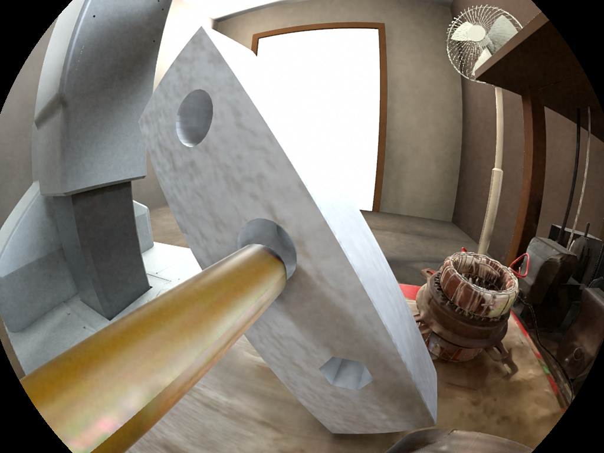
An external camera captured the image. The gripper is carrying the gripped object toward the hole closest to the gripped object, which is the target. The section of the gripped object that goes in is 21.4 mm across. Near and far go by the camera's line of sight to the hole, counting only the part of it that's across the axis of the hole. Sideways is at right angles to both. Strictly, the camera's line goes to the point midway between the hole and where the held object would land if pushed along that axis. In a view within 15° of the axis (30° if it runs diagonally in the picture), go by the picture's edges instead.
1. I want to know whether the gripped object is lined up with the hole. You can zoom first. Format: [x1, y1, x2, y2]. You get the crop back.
[80, 140, 380, 440]
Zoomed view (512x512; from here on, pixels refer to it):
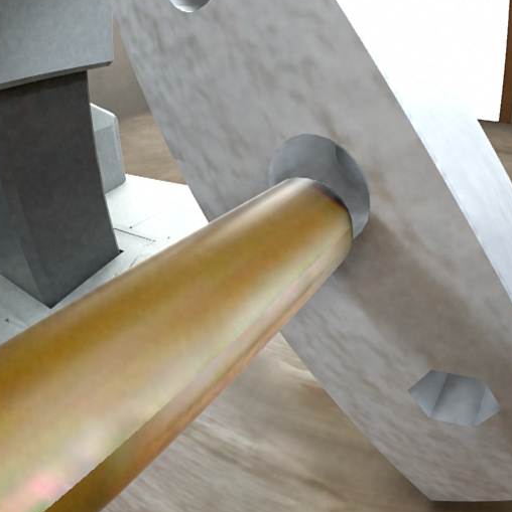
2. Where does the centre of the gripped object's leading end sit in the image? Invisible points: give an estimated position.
(316, 218)
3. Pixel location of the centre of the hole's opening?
(315, 192)
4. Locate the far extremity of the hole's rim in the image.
(281, 216)
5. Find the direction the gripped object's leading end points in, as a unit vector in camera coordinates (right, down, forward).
[0.40, -0.27, 0.88]
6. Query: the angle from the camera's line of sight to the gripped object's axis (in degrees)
43°
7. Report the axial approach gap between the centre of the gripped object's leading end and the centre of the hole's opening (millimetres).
2.3 mm
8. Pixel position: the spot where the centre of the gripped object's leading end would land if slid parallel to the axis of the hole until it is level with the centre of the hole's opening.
(322, 213)
